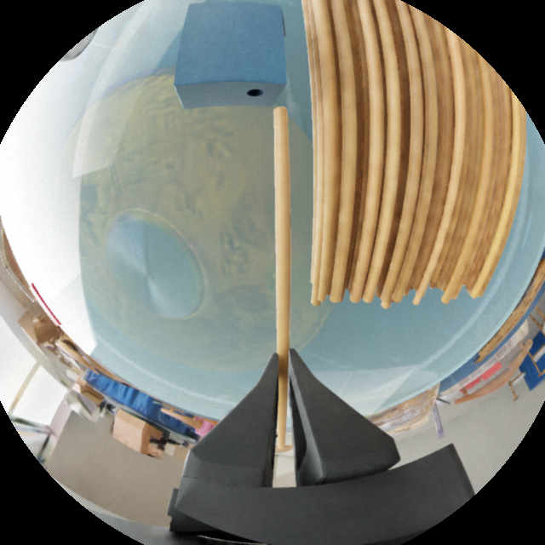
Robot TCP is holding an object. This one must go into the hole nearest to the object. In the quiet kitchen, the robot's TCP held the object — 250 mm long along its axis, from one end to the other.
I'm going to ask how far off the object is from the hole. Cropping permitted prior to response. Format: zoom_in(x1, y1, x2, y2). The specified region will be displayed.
zoom_in(220, 80, 340, 200)
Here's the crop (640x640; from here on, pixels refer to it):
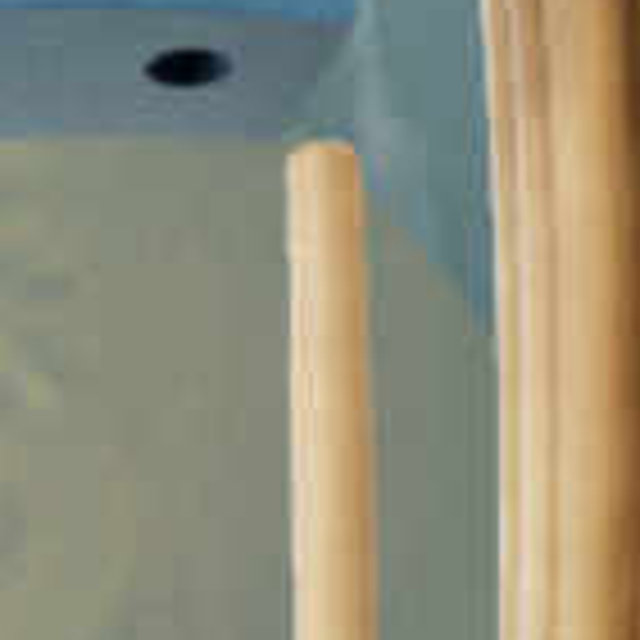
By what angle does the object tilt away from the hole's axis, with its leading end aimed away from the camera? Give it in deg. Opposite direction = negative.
0
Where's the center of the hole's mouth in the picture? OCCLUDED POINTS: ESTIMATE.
(189, 68)
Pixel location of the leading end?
(323, 150)
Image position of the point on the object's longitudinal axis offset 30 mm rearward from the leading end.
(333, 523)
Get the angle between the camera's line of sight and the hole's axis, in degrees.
61°
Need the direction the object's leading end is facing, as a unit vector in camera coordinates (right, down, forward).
[-0.02, -0.93, -0.36]
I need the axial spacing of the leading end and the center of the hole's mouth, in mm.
8 mm
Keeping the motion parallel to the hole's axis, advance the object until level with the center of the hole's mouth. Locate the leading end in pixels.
(320, 61)
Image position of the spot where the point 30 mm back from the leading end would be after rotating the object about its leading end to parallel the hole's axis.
(334, 523)
